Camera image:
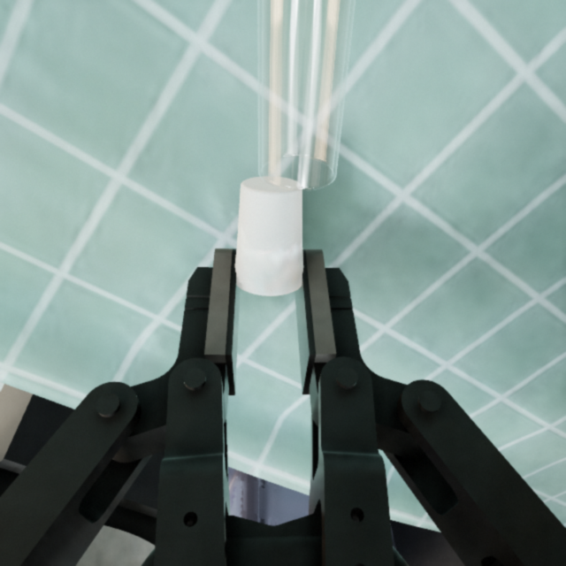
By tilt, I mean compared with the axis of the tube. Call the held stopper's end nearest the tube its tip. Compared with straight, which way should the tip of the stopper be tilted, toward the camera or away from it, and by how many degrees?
Toward the camera, 12.4°

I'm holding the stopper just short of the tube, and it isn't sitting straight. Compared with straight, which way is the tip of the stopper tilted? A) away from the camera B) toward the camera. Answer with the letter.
A

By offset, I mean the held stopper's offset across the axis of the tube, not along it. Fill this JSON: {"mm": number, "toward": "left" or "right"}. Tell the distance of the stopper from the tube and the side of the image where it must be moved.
{"mm": 6.5, "toward": "right"}
